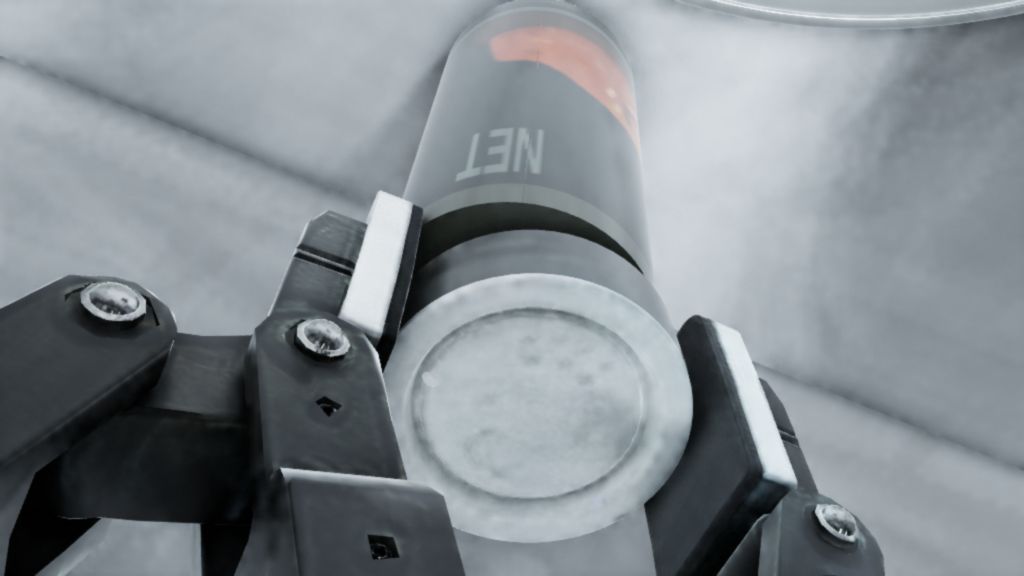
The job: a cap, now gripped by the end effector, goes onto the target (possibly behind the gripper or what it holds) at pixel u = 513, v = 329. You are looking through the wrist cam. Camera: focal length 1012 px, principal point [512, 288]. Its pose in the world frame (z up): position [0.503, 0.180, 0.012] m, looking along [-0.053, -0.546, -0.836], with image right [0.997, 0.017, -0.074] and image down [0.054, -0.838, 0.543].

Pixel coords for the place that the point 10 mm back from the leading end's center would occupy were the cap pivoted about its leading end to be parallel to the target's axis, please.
[523, 412]
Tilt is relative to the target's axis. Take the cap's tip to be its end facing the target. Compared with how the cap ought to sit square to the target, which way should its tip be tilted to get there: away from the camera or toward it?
Toward it
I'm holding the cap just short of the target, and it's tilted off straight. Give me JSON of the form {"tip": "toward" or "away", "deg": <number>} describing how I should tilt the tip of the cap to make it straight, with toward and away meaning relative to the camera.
{"tip": "toward", "deg": 5}
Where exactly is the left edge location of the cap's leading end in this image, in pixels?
[377, 354]
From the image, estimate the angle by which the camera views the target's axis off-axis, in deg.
36 degrees
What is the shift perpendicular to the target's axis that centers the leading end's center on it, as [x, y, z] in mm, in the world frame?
[-2.5, 1.5, 0.0]
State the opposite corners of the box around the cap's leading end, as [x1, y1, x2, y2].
[378, 229, 676, 482]
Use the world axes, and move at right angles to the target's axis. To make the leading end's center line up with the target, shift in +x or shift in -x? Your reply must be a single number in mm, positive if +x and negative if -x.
-2.5
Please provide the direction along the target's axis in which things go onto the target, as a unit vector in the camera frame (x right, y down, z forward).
[0.07, -0.54, 0.84]
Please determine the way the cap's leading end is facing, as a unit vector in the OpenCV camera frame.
[-0.01, -0.48, 0.88]
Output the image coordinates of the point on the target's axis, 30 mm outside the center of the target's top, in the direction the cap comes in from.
[494, 480]
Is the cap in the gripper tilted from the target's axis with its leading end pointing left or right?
left
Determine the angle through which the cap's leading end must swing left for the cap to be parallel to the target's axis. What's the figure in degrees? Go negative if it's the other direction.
-5
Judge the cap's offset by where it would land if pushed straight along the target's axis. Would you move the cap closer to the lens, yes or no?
Yes
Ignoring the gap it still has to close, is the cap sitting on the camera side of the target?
No
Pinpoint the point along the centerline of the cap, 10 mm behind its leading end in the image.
[529, 407]
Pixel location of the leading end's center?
[527, 364]
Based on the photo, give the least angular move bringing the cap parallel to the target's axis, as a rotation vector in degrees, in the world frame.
[5, -5, 0]
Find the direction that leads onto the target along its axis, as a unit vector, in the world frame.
[0.00, 0.00, -1.00]
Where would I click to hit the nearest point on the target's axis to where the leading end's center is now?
[509, 354]
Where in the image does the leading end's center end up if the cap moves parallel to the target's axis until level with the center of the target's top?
[530, 339]
